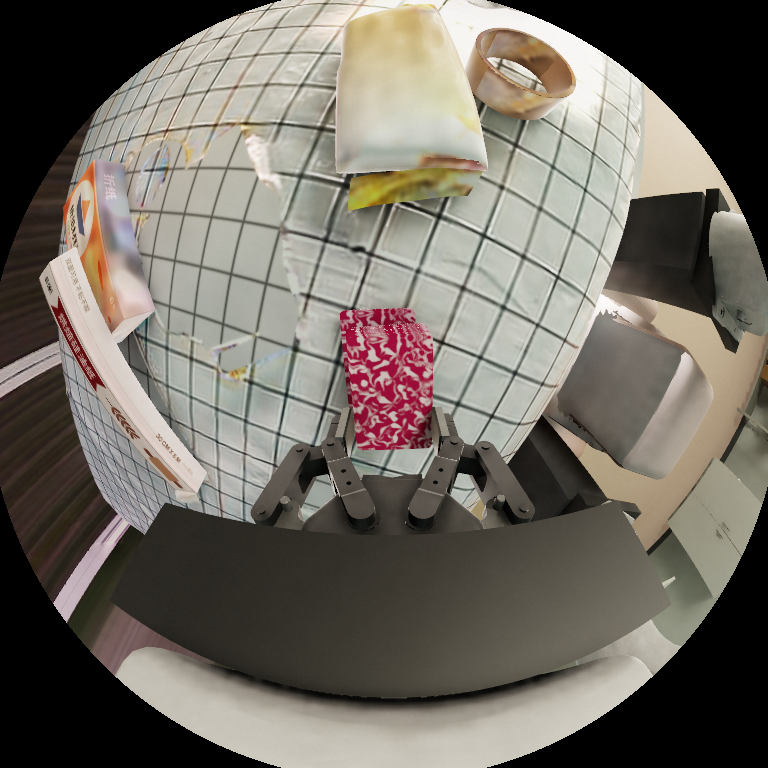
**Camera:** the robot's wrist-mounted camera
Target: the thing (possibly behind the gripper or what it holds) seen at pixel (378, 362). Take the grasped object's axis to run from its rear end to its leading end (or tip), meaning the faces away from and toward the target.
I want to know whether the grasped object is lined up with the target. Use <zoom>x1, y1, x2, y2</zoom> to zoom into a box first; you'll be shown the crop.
<zoom>250, 260, 480, 490</zoom>
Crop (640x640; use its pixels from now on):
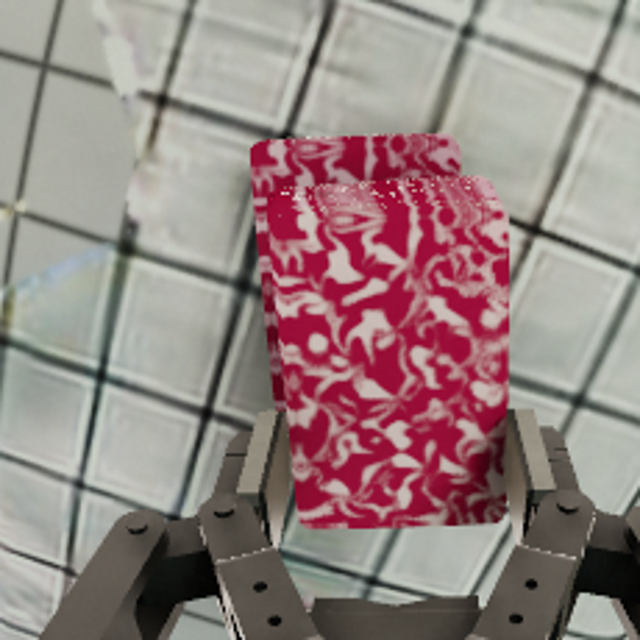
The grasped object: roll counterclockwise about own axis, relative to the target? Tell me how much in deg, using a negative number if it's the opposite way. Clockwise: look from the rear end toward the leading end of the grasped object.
1
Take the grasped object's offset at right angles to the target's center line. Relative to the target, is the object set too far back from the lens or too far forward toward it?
Too far back from the lens, 6.9 mm.
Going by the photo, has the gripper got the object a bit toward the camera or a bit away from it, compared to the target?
A bit away from the camera, 6.9 mm.
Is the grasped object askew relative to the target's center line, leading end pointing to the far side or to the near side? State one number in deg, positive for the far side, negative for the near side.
7
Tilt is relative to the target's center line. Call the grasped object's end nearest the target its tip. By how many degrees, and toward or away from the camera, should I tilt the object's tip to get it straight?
7 degrees, toward the camera.
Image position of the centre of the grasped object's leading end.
(390,349)
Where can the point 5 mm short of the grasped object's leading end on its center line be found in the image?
(389,354)
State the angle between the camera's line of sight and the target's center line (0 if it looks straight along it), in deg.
19°
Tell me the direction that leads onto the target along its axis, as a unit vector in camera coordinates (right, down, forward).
[0.04, -0.40, 0.92]
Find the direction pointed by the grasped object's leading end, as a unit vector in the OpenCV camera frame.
[0.03, -0.28, 0.96]
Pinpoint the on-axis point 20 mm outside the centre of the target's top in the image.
(354,309)
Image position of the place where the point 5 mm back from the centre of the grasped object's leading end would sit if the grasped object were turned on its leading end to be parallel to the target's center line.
(389,356)
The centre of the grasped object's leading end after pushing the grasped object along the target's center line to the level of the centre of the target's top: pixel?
(391,311)
